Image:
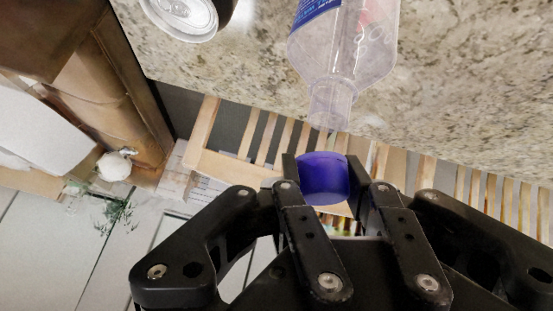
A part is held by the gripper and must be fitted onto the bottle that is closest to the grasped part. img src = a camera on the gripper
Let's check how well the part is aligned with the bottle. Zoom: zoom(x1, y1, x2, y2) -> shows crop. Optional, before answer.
zoom(240, 90, 380, 230)
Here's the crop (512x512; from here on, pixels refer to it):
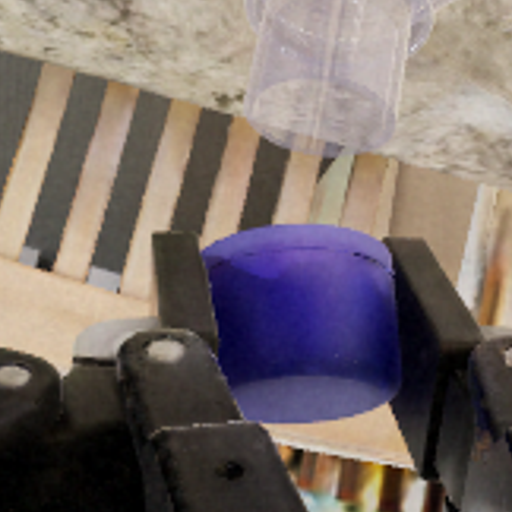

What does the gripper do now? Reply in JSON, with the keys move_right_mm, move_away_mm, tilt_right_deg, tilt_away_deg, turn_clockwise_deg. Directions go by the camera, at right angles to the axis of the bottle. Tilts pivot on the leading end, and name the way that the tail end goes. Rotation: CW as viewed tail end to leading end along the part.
{"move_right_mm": 0.2, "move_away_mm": -2.0, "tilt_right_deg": -13, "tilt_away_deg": 1, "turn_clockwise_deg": 0}

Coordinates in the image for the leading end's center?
[289, 266]

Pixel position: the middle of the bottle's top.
[318, 117]

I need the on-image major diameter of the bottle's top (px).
155

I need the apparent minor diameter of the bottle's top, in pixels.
81

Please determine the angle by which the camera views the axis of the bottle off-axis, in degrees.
58.1

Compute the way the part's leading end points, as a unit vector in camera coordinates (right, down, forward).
[0.00, -0.90, 0.43]

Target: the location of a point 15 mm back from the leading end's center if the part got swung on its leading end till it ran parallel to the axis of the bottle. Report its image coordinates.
[272, 355]

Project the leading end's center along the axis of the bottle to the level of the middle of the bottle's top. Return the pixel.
[315, 123]
